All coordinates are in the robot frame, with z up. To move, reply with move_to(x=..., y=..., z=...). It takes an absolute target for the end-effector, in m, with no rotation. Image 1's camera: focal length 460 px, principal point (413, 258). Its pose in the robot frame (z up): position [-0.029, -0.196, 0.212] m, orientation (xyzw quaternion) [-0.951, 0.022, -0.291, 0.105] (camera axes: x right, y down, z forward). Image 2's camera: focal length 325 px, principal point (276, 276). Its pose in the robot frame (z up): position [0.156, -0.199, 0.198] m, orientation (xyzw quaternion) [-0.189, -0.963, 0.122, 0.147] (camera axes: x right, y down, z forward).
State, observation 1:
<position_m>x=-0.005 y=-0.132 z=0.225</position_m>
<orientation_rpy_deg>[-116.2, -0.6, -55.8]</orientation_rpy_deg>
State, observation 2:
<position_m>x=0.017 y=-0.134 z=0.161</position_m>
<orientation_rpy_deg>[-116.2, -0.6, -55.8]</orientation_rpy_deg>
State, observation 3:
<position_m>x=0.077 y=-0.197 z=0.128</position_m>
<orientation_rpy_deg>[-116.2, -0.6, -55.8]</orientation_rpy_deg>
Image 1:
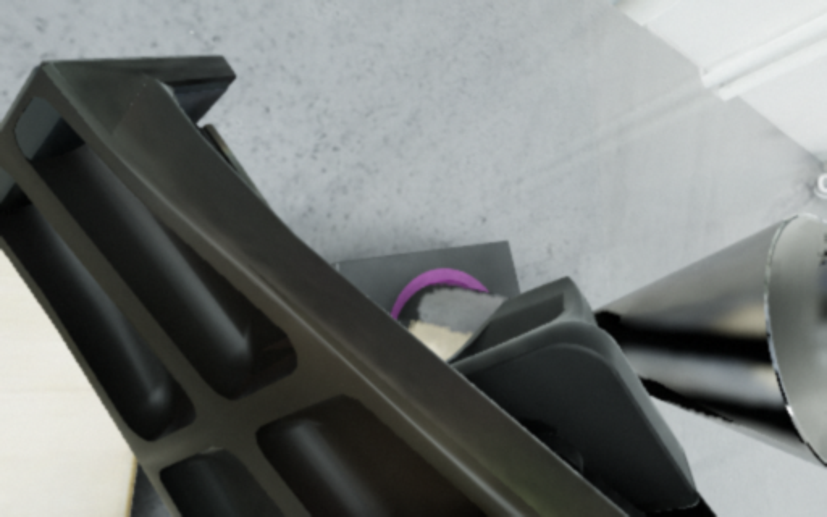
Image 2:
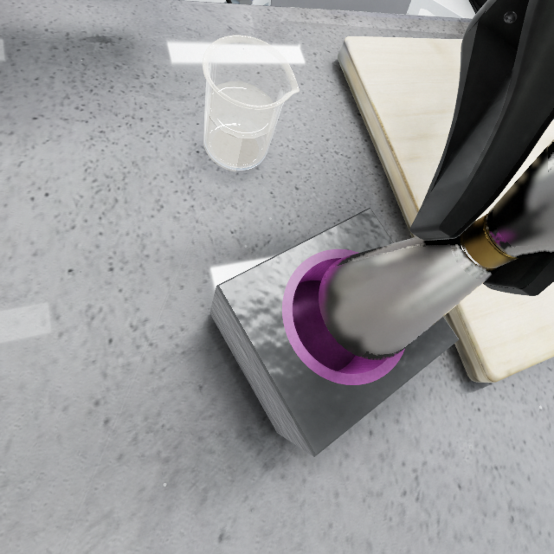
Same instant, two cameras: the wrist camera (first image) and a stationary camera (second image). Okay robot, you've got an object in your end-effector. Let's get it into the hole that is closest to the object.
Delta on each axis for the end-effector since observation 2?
x=0.060 y=-0.063 z=-0.033

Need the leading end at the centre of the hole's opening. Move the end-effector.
move_to(x=0.084, y=-0.197, z=0.122)
